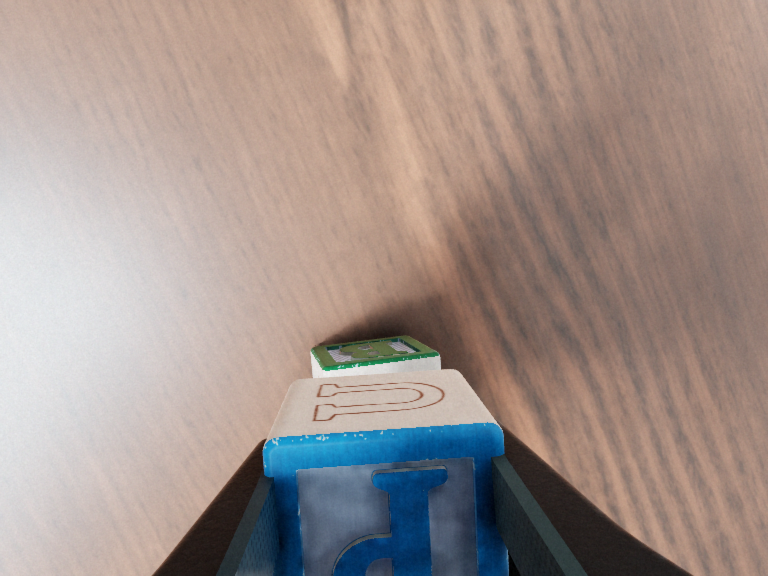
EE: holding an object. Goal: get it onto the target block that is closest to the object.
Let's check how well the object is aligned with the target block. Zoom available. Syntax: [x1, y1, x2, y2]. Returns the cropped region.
[190, 226, 540, 576]
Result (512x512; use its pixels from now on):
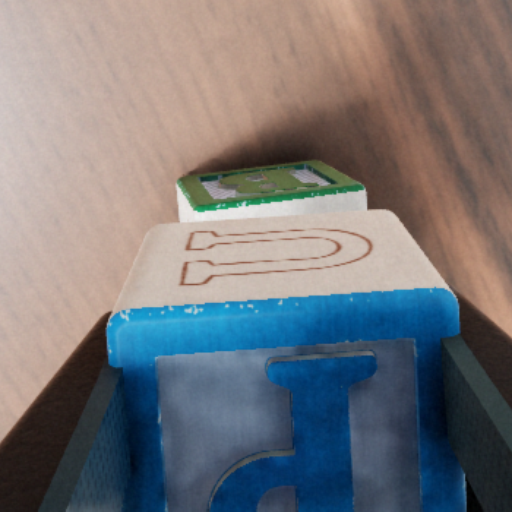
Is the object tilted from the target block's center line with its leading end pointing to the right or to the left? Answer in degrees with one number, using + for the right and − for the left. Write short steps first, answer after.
Leading end at [278, 336]
30 mm back along its center line: [292, 469]
If it were straight, that would be at [356, 457]
The difference has a component of 62.5 px to the left
At about 11.08 px/mm, that's 62.5 / 11.08 = 5.6 mm
Its back end leans asin(5.6 / 30) = 11° that way, so its leading end points to the right
=> 11
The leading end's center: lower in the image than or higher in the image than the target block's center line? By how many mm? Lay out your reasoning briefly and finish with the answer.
Leading end at [278, 336], target block at [290, 282]
Gap along the axis ≈ 39.7 mm
Pushed straight on, it lands at [224, 252]
Its miss has a component of 34.8 px toward the top of the picture
Scale that way ≈ 5.79 px/mm
Offset = 34.8 / 5.79 = 6.0 mm
=> 6.0 mm higher
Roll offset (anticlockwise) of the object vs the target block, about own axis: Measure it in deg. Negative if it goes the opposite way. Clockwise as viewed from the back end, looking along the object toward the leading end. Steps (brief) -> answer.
Across its leading end, its midline runs from [153, 345] to [402, 327]
Matched to the target block, that would run from [153, 348] to [402, 324]
So it's rolled about 2° clockwise
=> -2
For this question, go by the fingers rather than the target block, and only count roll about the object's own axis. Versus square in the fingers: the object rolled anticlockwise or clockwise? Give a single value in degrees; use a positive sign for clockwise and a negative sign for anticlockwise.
1
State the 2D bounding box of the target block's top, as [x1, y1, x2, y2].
[195, 183, 380, 384]
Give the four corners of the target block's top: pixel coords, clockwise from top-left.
[195, 207], [367, 183], [380, 353], [212, 384]
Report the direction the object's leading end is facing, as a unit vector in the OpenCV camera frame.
[-0.05, -0.10, 0.99]
